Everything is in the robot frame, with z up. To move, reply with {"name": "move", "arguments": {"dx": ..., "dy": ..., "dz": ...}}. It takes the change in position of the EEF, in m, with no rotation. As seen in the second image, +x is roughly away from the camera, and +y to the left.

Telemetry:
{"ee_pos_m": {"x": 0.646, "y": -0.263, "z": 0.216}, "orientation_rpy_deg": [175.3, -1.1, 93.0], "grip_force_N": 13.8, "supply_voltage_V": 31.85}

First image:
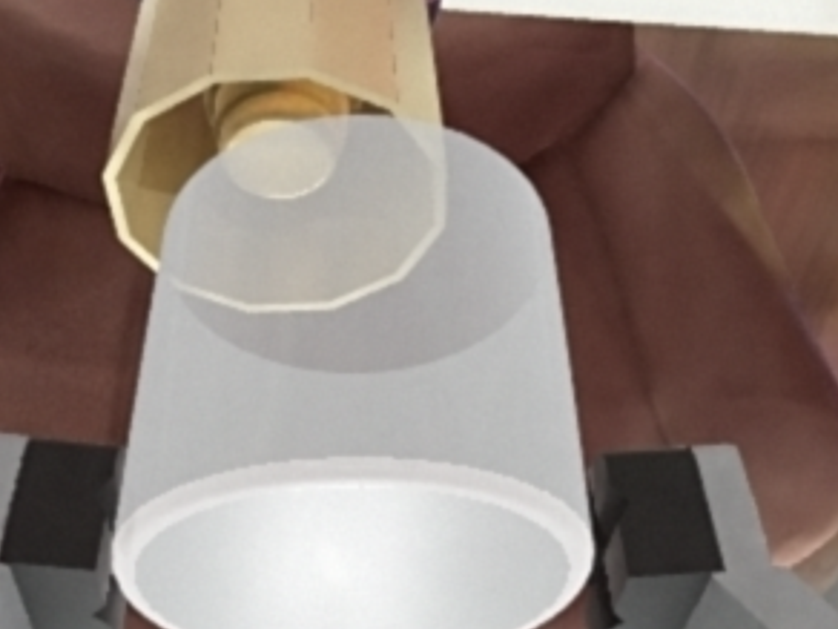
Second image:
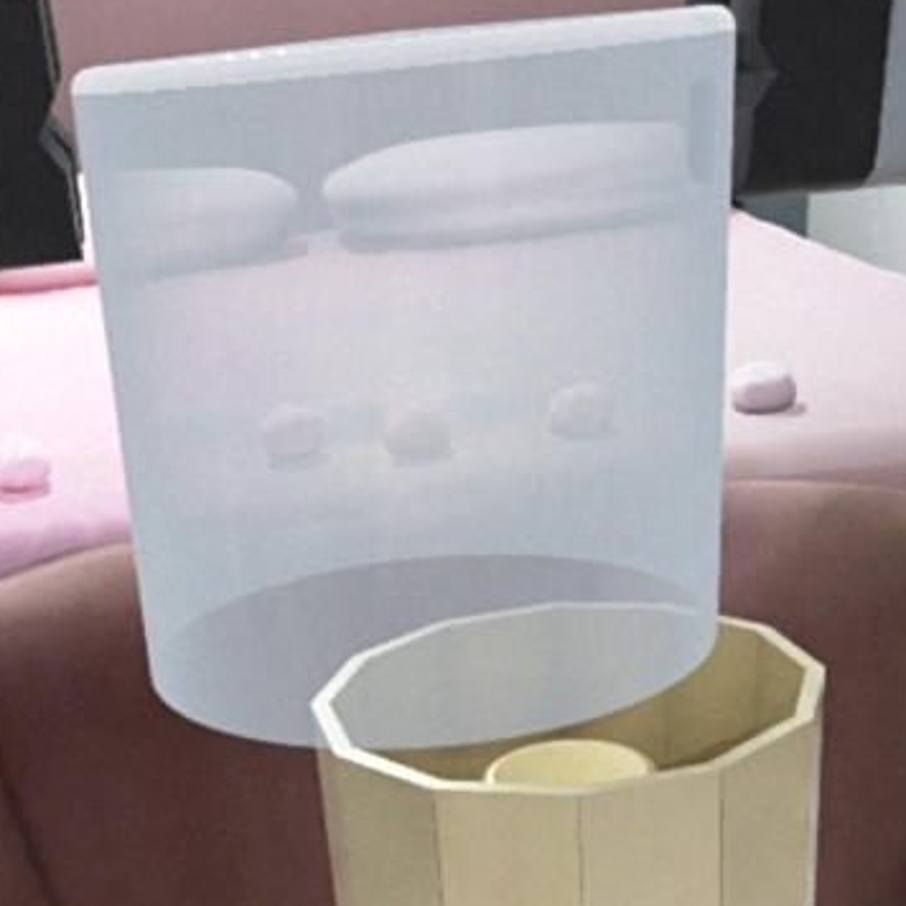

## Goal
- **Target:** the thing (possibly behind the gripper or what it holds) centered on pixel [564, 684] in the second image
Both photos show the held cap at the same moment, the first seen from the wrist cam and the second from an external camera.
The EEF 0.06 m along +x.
{"name": "move", "arguments": {"dx": 0.060, "dy": 0.000, "dz": 0.000}}
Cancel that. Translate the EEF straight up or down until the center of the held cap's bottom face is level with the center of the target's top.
{"name": "move", "arguments": {"dx": 0.000, "dy": 0.000, "dz": -0.003}}
